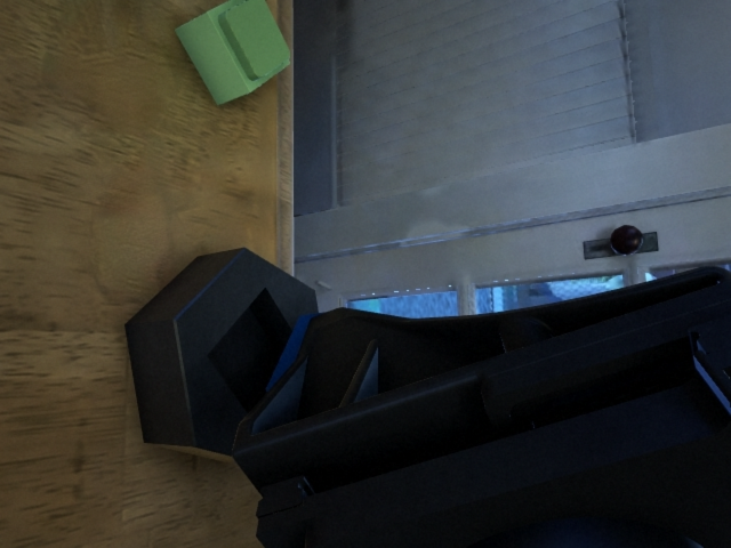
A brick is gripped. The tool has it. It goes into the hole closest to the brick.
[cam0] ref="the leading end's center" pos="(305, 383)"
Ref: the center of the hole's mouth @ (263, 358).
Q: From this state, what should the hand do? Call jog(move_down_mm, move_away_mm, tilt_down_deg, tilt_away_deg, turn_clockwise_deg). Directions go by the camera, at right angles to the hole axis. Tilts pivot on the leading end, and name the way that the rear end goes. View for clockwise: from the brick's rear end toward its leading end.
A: jog(-8.8, 1.1, 4, -8, 5)
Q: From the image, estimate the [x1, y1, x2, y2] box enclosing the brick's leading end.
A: [264, 315, 339, 453]
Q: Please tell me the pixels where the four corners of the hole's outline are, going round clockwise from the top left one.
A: (265, 287), (310, 361), (261, 432), (206, 354)
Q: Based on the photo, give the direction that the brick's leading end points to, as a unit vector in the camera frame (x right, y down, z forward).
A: [-0.88, 0.15, 0.44]
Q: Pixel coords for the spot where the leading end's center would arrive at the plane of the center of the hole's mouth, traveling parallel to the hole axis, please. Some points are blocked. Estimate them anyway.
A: (261, 383)
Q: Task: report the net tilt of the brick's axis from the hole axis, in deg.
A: 9 degrees
